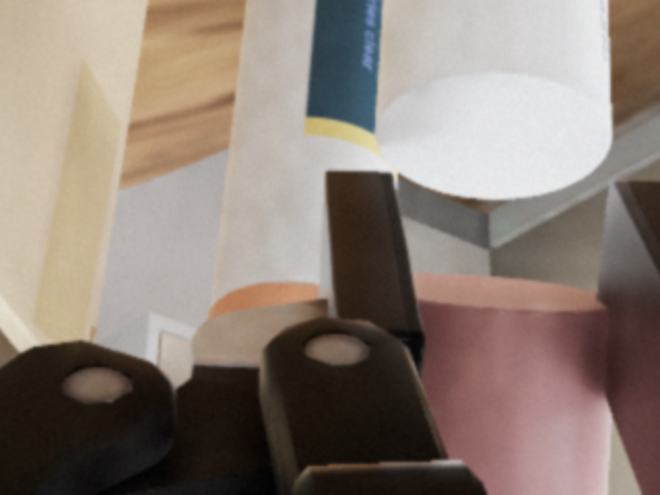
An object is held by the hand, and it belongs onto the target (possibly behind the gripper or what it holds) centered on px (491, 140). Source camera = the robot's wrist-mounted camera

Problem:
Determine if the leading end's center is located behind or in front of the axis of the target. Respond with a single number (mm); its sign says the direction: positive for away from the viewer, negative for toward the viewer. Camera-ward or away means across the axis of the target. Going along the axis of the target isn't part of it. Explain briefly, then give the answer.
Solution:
Leading end at [486, 290], target at [491, 140]
Gap along the axis ≈ 20.9 mm
Pushed straight on, it lands at [489, 127]
Its miss has a component of 13.2 px toward the viewer
Scale that way ≈ 4.78 px/mm
Offset = 13.2 / 4.78 = 2.8 mm
So: -2.8

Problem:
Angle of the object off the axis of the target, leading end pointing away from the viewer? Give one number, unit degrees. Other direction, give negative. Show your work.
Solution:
If it were straight, the object would be seen about 62° from end-on
It's seen about 97° from end-on
Its tail end leans 97 - 62 = 35° away from the viewer, so its leading end points toward the viewer
So: -35

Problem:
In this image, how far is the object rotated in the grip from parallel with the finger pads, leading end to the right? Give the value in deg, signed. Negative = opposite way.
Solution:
2

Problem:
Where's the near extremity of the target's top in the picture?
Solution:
[492, 72]

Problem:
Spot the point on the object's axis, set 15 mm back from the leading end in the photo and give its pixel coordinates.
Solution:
[477, 429]

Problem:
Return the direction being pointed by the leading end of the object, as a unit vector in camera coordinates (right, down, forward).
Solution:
[0.06, -1.00, -0.04]

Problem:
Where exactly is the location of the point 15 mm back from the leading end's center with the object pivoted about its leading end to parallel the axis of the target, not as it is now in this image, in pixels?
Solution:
[484, 421]
